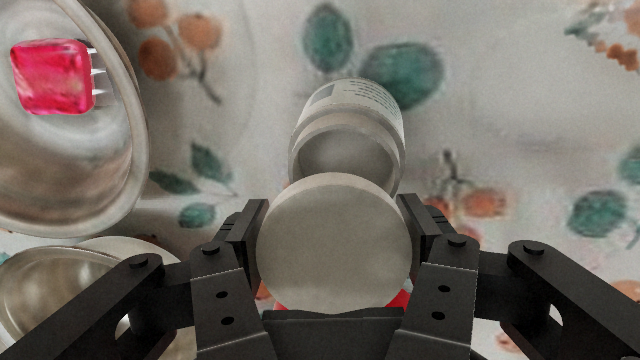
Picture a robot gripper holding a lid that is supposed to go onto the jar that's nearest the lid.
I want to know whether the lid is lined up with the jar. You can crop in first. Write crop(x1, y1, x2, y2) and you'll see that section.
crop(180, 90, 430, 340)
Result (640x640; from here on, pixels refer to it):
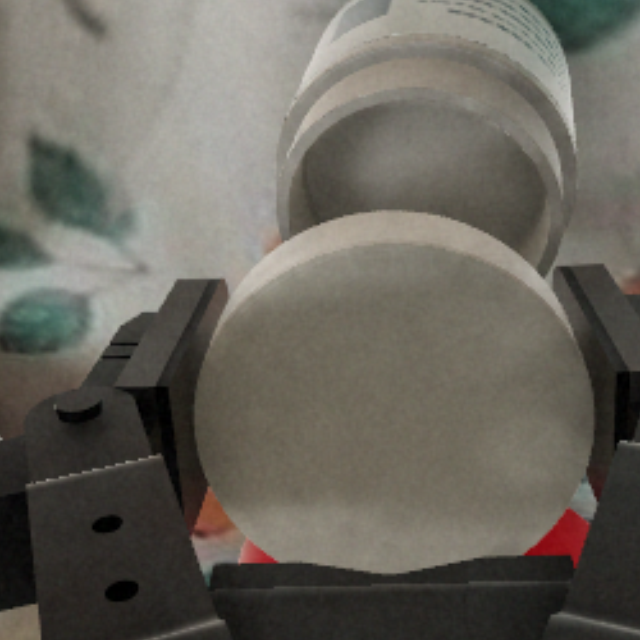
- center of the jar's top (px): x=417, y=220
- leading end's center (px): x=392, y=386
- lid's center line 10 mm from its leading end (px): x=392, y=422
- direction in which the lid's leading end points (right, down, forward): [0.03, -0.33, 0.94]
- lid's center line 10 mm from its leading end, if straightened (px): x=384, y=436
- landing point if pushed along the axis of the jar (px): x=407, y=294
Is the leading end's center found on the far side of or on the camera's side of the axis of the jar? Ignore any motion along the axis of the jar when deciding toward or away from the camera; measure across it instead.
far side
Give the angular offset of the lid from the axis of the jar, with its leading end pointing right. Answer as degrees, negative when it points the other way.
-4.4
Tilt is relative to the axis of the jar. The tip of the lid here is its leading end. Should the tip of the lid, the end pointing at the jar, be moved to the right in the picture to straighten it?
Yes
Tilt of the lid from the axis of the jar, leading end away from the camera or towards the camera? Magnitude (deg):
13.2 degrees away
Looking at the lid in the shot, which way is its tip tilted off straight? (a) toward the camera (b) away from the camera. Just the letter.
b
